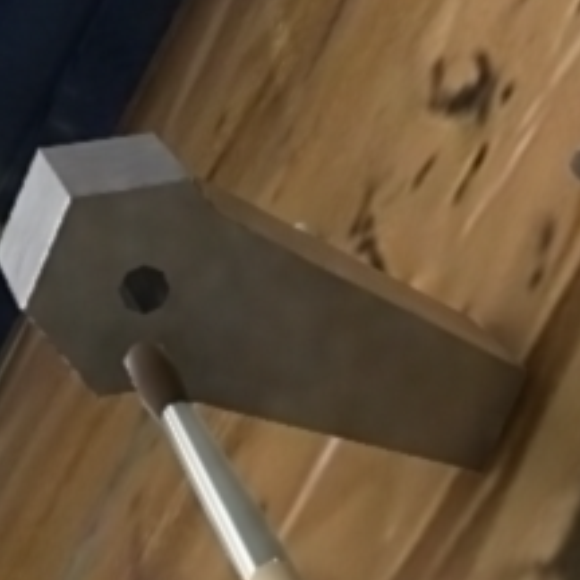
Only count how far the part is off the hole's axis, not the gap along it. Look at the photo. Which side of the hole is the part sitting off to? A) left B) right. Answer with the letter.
A
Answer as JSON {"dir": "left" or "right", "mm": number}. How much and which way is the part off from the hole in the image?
{"dir": "left", "mm": 4.1}
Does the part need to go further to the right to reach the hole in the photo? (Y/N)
Y
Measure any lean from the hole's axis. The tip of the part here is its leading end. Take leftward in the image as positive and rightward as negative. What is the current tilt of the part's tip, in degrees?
6.0°
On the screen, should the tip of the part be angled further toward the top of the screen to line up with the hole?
No
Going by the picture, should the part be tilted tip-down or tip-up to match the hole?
tip-down
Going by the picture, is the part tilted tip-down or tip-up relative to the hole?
tip-up
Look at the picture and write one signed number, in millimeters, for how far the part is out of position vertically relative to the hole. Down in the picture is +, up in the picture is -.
+2.4 mm
